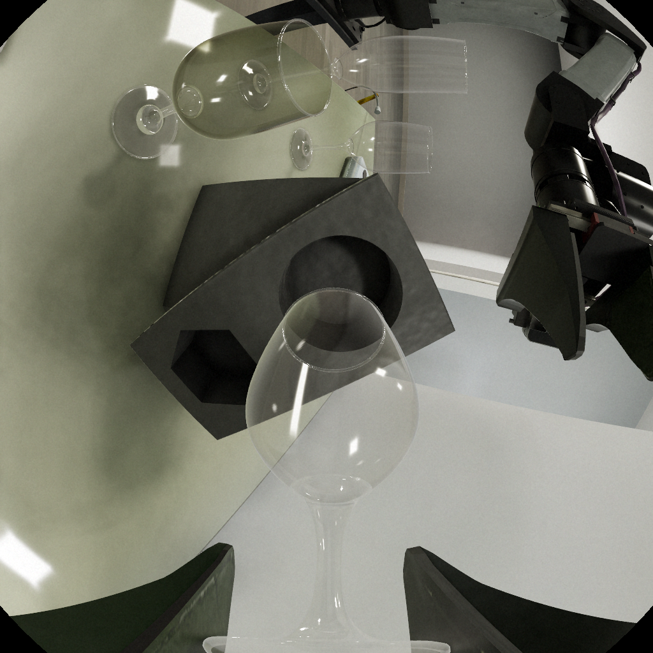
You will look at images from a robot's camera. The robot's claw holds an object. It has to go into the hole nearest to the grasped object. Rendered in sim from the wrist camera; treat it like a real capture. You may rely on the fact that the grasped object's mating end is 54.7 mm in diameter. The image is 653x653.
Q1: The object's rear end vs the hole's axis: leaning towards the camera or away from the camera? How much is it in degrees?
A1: away, 9.8 degrees
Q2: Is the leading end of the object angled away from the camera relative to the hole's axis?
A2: no
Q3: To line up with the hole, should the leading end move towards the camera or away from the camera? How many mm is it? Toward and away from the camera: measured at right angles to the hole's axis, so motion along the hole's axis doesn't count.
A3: towards, 13.0 mm
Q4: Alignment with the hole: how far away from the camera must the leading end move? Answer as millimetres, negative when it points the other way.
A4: -13.0
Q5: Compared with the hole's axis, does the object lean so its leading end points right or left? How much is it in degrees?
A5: right, 0.4 degrees
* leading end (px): x=333, y=333
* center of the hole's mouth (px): x=341, y=297
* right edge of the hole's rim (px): x=402, y=297
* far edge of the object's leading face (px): x=334, y=370
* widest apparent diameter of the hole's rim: 124 px
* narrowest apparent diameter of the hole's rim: 116 px
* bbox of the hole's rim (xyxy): [279, 235, 402, 351]
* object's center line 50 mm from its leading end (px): x=332, y=430
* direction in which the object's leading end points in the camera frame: [0.03, -0.58, 0.81]
